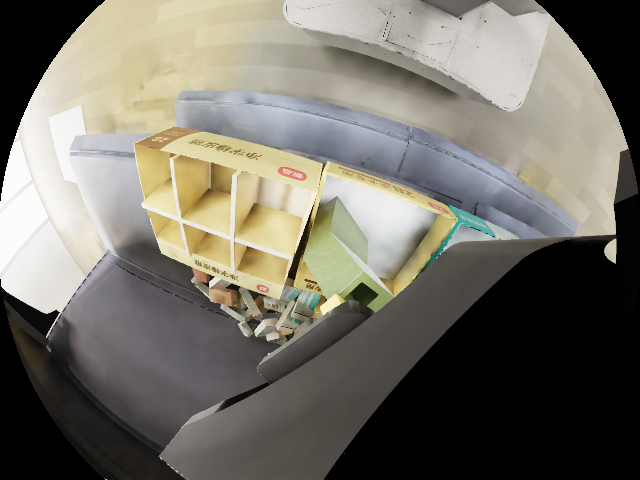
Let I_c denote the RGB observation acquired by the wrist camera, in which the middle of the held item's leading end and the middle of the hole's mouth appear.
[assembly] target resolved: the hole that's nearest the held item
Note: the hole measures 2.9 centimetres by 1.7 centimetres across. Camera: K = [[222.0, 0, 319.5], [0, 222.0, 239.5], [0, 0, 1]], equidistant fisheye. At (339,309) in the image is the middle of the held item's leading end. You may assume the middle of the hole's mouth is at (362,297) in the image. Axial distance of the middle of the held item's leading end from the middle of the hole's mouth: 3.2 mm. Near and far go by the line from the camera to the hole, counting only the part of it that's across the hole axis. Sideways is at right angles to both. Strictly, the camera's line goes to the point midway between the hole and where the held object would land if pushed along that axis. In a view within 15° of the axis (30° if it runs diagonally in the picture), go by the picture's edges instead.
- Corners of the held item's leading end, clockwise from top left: (318,306), (335,292), (358,311), (342,324)
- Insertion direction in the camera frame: [-0.39, -0.53, 0.75]
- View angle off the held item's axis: 45°
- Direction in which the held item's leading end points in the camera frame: [-0.25, -0.37, 0.89]
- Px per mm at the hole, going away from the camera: 0.7
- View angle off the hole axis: 60°
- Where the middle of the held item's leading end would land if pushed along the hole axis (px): (337,305)
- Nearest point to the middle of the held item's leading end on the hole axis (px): (364,300)
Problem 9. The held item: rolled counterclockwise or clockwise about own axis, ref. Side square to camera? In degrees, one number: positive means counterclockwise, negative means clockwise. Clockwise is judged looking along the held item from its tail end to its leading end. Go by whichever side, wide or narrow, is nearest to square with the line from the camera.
18
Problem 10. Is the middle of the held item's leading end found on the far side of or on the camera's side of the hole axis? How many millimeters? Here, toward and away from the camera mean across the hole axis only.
8.5 mm to the camera's side
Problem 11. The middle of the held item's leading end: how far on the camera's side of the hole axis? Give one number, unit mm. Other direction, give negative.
8.5
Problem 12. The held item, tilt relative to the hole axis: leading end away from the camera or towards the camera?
Away
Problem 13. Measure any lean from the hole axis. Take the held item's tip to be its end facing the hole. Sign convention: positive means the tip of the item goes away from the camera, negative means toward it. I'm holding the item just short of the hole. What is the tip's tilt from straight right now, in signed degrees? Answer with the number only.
15
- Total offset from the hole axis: 19.0 mm
